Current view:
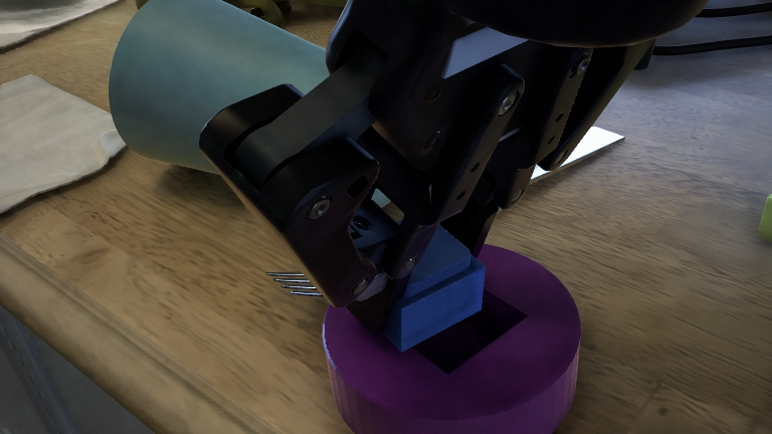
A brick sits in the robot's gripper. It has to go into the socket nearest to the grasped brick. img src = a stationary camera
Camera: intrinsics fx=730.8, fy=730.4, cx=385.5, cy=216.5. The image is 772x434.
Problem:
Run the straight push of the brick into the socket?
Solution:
No. Swing the brick's back end 4 degrees to the left and 4 degrees away from the viewer, pivoting on its leading end. Twist it 6 degrees anticlockwise, as seen from its back end. Shift the brick 12 mm to the right and 4 mm toward the viewer. Then slide it straight in.

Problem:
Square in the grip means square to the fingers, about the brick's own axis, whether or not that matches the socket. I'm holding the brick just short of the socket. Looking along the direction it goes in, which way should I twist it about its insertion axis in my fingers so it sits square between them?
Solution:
Counterclockwise
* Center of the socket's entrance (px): (449, 316)
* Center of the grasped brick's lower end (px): (412, 301)
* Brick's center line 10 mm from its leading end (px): (413, 279)
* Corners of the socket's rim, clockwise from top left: (371, 316), (449, 267), (528, 316), (448, 374)
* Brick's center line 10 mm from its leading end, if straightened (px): (410, 277)
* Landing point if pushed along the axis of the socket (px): (413, 311)
